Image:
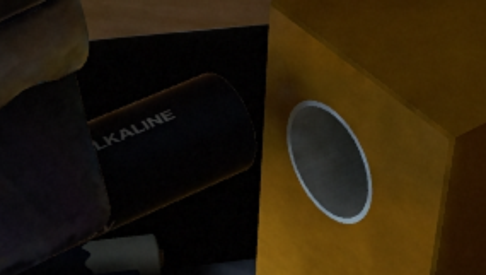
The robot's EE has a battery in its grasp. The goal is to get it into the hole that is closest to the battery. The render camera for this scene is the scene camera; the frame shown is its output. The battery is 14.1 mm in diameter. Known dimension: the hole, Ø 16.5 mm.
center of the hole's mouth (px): (328, 162)
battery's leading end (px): (227, 120)
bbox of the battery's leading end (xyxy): [198, 71, 258, 169]
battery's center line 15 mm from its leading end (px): (135, 160)
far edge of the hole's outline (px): (299, 174)
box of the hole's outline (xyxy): [290, 106, 368, 218]
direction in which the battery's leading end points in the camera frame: [0.78, -0.42, 0.47]
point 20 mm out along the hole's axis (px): (213, 217)
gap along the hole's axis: 9.1 mm
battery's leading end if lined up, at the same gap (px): (277, 187)
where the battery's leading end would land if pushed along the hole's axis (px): (279, 97)

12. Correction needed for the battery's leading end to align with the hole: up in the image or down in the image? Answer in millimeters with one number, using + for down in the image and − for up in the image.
10.9

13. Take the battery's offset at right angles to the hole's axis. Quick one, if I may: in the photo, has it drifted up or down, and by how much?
Up, 10.9 mm

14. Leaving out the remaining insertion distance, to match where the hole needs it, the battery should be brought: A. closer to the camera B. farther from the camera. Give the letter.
A
